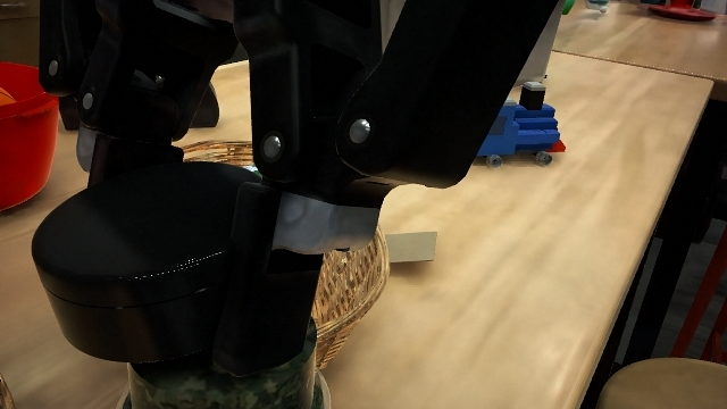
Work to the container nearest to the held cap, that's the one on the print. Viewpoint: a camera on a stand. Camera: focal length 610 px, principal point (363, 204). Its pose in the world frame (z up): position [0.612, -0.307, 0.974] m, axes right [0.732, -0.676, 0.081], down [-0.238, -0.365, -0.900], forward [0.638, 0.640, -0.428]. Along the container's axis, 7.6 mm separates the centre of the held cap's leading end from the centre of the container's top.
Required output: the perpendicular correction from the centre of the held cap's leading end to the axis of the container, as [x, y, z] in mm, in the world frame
[4.5, -12.6, 0.0]

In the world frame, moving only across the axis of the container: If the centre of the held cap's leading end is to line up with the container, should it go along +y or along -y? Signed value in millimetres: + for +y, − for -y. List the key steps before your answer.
Move right ≈ 9.8 mm, along [0.88, -0.47, 0.00]
Move farther from the camera ≈ -9.0 mm, along [0.47, 0.88, 0.00]
y: 9.8 × -0.47 + -9.0 × 0.88 = -12.5 mm
Answer: -12.5

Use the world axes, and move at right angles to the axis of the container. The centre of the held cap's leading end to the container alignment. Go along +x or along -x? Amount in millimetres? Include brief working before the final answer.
Move right ≈ 9.8 mm, along [0.88, -0.47, 0.00]
Move farther from the camera ≈ -9.0 mm, along [0.47, 0.88, 0.00]
x: 9.8 × 0.88 + -9.0 × 0.47 = 4.4 mm
Answer: 4.4 mm +x

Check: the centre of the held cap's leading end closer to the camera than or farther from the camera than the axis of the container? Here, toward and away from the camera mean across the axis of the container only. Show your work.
Leading end at (177, 284), container at (224, 332)
Gap along the axis ≈ 7.6 mm
Pushed straight on, it lands at (178, 312)
Its miss has a component of 23.9 px farther from the camera
Scale that way ≈ 2.64 px/mm
Offset = 23.9 / 2.64 = 9.1 mm
Answer: farther

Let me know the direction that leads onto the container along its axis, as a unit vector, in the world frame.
[0.00, 0.00, -1.00]

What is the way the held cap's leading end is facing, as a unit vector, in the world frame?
[0.16, -0.05, -0.99]

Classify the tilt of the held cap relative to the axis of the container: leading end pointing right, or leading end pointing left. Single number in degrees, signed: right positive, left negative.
9

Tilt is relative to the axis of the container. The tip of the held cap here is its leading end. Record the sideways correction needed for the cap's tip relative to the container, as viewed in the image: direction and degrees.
Left, 9°

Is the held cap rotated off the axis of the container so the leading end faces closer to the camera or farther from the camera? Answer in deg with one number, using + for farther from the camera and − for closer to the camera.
2

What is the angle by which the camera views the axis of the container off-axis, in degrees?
53

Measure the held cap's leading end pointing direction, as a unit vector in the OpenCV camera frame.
[0.07, 0.87, 0.49]

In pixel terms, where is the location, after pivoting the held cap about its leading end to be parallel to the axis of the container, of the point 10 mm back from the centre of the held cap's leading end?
(174, 246)

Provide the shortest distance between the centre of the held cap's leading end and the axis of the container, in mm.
13.4
